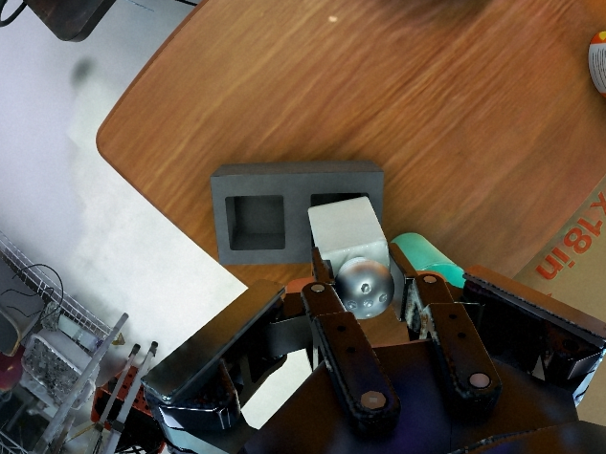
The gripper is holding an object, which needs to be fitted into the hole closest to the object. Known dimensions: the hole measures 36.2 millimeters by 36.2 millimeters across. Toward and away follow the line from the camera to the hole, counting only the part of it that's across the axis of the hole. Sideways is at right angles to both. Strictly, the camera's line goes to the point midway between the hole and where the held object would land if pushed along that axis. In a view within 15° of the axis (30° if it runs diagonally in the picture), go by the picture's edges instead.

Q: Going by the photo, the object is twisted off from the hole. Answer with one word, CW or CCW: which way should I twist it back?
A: CW

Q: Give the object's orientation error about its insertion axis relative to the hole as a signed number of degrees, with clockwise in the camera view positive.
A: -10°

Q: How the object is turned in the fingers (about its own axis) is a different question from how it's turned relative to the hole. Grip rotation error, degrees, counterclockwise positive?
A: +10°

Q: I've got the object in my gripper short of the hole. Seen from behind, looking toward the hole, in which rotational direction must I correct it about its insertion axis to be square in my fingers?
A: Clockwise

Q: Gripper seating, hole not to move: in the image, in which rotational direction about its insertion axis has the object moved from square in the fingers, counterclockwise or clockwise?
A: Counterclockwise
